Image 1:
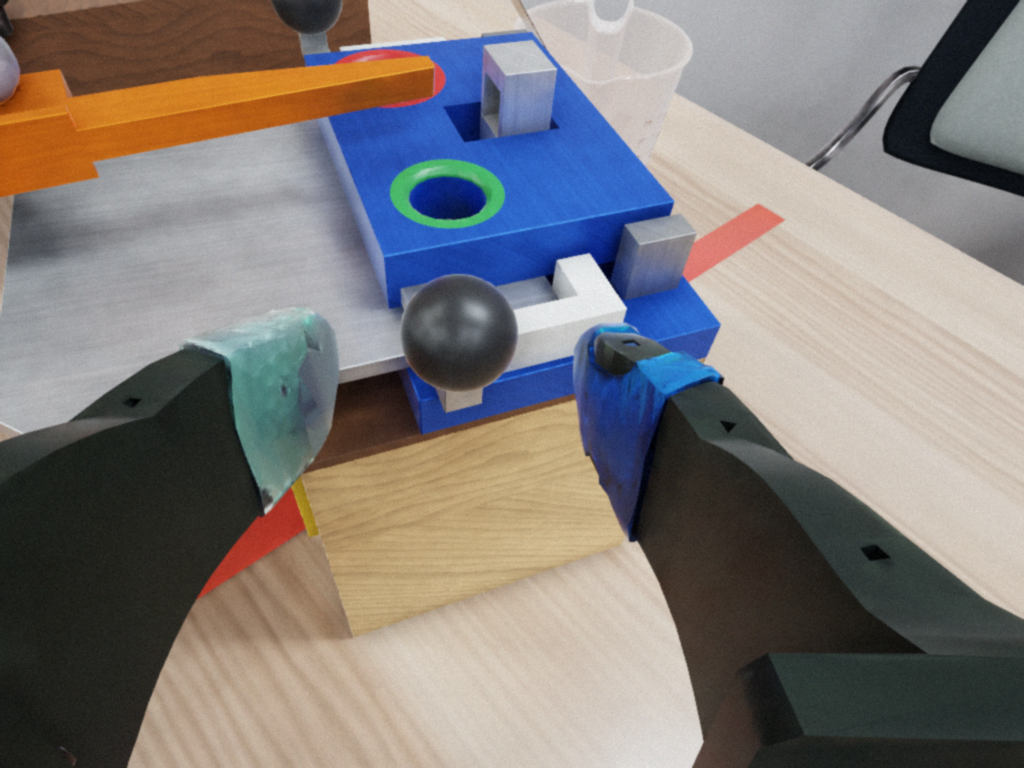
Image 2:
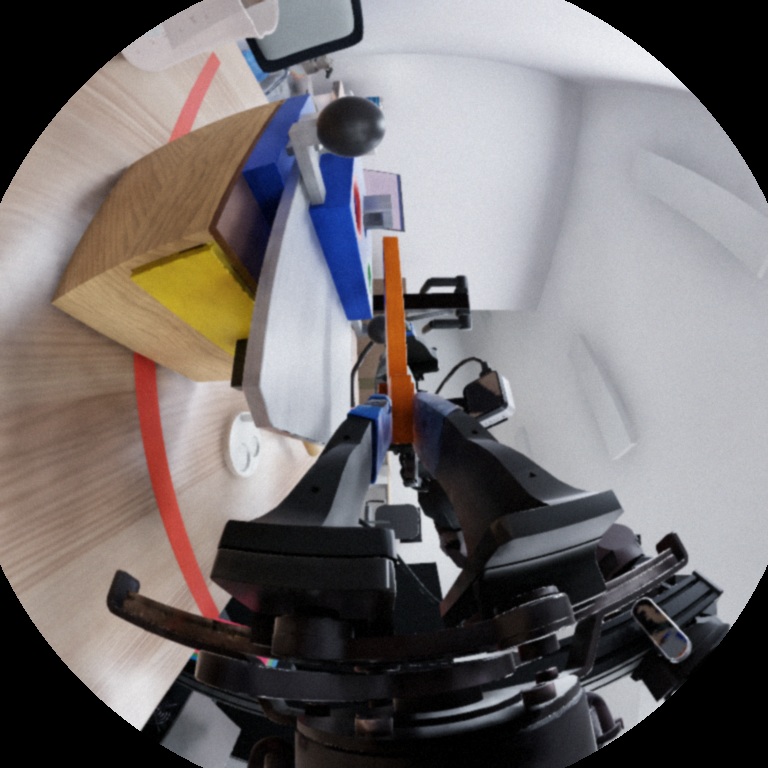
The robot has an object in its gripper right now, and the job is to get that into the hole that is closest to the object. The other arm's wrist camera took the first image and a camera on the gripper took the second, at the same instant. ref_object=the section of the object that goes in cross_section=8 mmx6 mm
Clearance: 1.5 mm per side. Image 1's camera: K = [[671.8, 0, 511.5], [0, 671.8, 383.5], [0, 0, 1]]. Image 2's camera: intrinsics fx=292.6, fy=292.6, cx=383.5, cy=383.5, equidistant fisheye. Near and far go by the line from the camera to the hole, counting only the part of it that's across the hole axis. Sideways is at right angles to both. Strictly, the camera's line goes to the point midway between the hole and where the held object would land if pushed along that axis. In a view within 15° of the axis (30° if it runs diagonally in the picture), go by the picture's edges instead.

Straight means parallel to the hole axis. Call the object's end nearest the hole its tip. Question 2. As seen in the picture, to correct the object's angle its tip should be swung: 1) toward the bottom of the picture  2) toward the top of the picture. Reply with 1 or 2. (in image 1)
1
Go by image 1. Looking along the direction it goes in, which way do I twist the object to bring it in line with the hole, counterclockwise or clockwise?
Twist it 6° counterclockwise.
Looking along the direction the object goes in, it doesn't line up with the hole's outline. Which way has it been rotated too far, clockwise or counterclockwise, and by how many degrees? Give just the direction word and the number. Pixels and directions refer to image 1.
clockwise 6
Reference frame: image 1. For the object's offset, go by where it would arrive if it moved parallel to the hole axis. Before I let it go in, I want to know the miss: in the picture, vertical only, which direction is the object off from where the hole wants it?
Up
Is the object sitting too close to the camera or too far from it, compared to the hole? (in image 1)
Too close
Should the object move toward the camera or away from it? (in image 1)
away
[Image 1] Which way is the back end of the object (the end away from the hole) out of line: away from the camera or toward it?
Toward it
